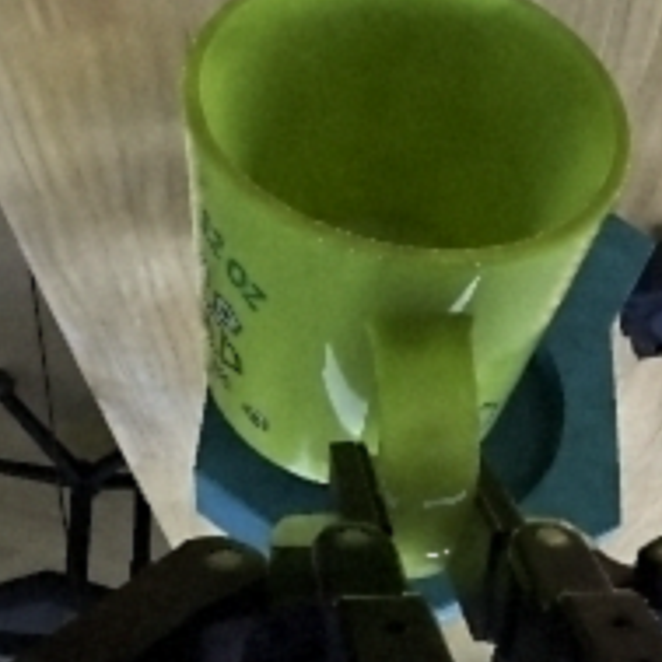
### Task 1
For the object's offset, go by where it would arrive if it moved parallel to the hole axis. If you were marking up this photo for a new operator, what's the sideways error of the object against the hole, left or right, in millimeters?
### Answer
Left, 20.6 mm
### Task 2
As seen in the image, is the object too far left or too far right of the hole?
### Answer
Too far left
